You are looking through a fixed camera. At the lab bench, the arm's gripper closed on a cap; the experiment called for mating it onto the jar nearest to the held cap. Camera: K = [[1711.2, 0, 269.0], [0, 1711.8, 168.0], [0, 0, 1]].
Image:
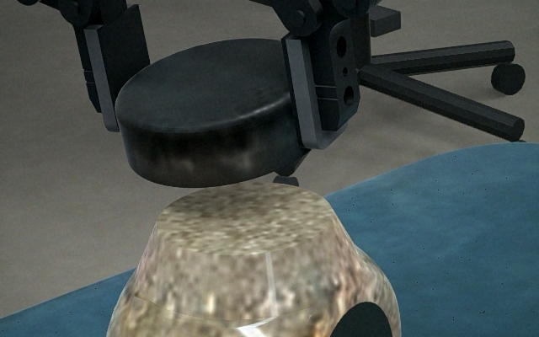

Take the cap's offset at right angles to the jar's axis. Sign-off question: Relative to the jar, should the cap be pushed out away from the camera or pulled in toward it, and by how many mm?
In toward the camera, 28.5 mm
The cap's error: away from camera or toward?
Away from the camera.
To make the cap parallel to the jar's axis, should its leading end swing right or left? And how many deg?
left, 7°
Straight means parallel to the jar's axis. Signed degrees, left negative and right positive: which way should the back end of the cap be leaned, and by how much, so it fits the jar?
+7°
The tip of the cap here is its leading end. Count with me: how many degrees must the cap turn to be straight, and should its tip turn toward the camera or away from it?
6 degrees, toward the camera.
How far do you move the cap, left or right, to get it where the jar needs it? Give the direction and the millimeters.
3.2 mm right
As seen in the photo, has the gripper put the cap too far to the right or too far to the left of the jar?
It has put it too far to the left.
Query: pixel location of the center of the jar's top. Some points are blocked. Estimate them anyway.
(244, 217)
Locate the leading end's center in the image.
(227, 135)
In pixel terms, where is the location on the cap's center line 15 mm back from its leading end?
(218, 94)
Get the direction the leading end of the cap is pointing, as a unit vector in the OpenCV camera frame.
[0.18, 0.86, 0.47]
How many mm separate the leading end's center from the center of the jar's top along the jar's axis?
15.9 mm
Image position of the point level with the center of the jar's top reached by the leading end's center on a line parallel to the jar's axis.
(231, 181)
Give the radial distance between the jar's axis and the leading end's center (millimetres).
28.6 mm
